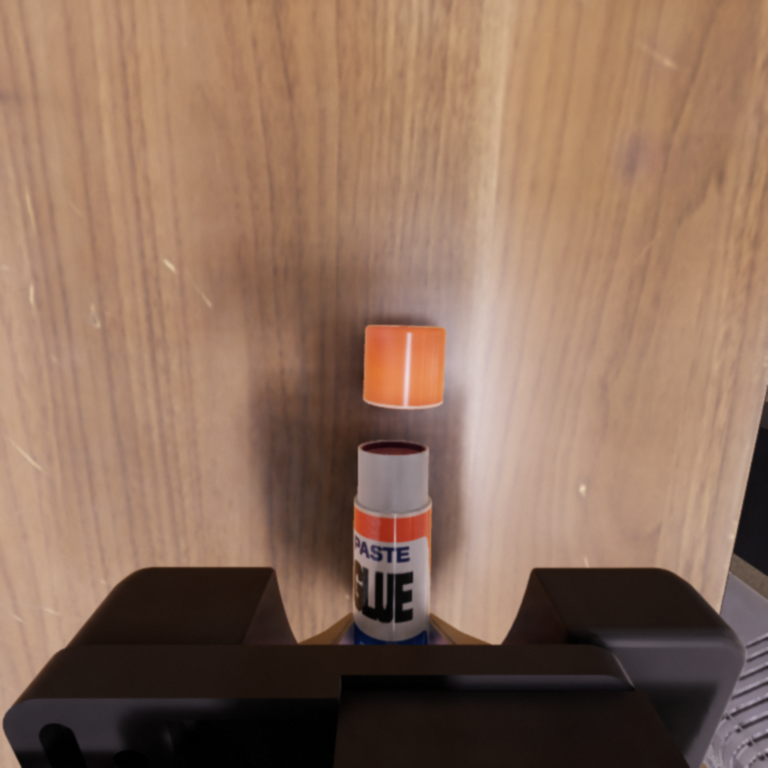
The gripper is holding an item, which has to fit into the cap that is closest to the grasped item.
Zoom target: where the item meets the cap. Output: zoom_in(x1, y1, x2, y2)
zoom_in(180, 250, 620, 690)
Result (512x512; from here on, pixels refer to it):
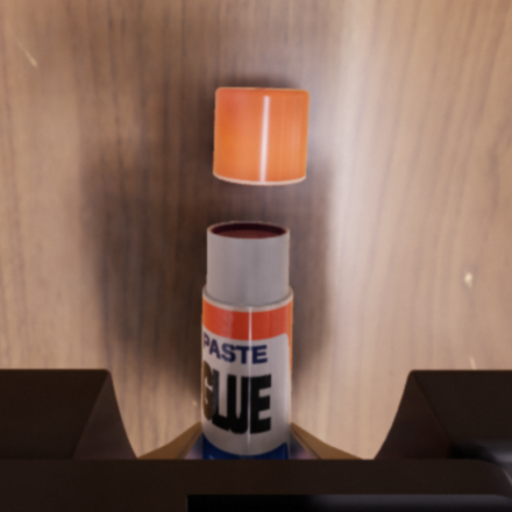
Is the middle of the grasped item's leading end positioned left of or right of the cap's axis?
Left
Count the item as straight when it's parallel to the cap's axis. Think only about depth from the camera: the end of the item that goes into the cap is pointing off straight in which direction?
Away from the camera
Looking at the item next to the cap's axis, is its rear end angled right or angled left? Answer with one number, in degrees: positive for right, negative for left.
+1
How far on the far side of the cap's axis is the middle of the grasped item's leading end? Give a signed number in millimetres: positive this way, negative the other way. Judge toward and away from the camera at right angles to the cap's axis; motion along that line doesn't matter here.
-3.9
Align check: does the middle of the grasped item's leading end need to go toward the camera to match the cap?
No
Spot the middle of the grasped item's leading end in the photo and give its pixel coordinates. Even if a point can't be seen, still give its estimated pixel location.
(248, 229)
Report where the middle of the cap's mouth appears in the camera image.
(259, 174)
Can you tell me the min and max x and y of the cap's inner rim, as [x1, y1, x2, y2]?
[217, 166, 302, 184]
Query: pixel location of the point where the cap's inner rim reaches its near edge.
(259, 184)
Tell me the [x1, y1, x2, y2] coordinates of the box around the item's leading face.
[207, 220, 288, 239]
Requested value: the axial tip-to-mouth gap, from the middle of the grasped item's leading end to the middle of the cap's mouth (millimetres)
15.6 mm
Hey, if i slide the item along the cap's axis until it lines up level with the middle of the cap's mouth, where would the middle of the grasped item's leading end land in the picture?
(249, 177)
